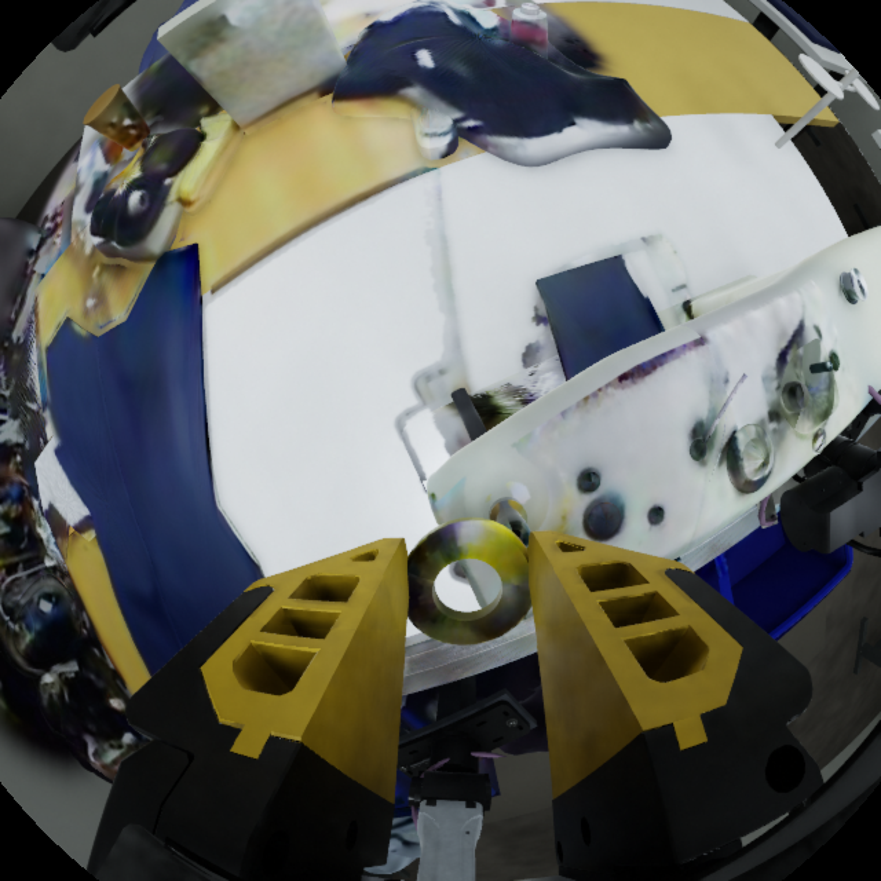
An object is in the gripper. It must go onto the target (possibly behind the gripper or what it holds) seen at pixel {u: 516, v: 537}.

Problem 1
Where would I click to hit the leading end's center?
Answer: (466, 581)
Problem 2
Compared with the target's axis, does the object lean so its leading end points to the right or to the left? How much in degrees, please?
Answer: 0 degrees
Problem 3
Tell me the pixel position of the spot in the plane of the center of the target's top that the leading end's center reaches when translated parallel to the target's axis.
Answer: (466, 549)
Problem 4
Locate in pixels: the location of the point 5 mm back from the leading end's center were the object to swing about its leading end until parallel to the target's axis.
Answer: (466, 589)
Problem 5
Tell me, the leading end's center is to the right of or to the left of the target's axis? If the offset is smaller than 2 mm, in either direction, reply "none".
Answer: left
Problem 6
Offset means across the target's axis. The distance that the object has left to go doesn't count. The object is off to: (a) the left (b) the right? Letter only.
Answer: a
